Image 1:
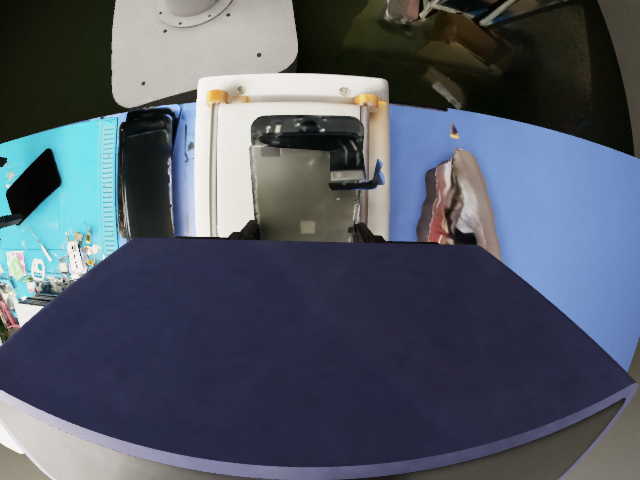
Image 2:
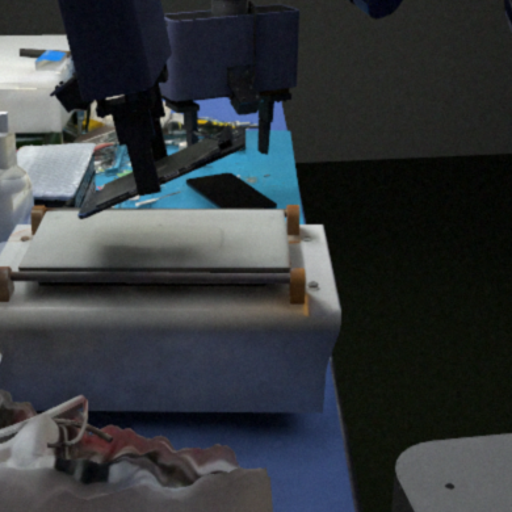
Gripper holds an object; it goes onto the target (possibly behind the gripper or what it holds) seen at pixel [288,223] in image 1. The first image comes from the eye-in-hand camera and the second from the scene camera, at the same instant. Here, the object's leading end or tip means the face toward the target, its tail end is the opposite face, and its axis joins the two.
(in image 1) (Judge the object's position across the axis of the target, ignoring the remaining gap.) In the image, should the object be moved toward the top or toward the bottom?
Bottom
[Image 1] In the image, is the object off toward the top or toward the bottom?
Top
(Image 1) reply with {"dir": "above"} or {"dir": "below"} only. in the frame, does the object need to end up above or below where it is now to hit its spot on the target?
{"dir": "below"}
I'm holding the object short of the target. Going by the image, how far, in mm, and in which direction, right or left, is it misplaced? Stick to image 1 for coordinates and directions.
10.7 mm, right
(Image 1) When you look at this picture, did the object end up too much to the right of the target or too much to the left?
right
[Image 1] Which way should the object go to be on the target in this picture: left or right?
left
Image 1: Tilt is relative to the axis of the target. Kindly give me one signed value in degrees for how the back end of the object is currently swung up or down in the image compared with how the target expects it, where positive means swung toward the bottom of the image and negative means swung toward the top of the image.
+24°
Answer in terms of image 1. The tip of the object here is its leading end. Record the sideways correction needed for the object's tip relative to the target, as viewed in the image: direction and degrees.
Left, 4°
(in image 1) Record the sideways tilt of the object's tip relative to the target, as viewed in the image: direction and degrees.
Right, 4°
